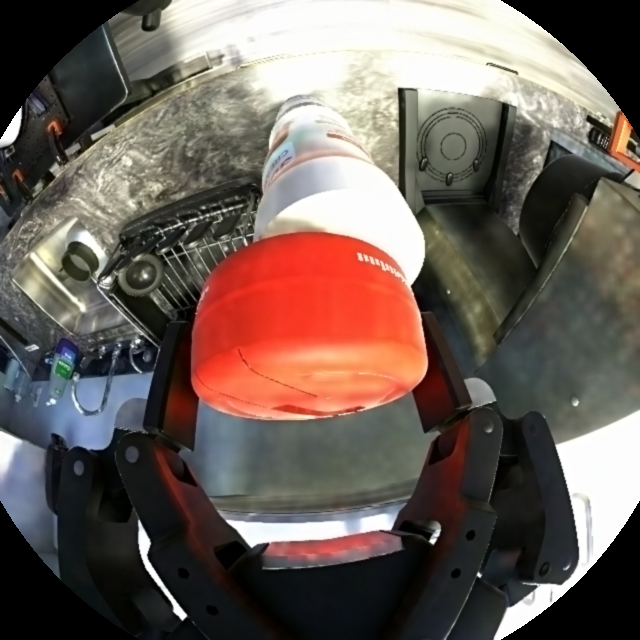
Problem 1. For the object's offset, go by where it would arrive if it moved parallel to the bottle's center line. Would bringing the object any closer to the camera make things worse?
No
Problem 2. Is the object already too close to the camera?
No
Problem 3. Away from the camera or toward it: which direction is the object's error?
Away from the camera.
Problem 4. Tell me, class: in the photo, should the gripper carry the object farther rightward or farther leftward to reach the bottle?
It should carry it farther rightward.
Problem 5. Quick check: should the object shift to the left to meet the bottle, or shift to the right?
It should shift to the right.
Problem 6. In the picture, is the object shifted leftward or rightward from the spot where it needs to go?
It's shifted leftward.
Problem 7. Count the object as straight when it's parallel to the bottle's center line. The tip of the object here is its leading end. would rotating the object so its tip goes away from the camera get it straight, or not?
yes
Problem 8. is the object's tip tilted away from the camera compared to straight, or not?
no
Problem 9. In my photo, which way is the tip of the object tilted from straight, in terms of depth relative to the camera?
Toward the camera
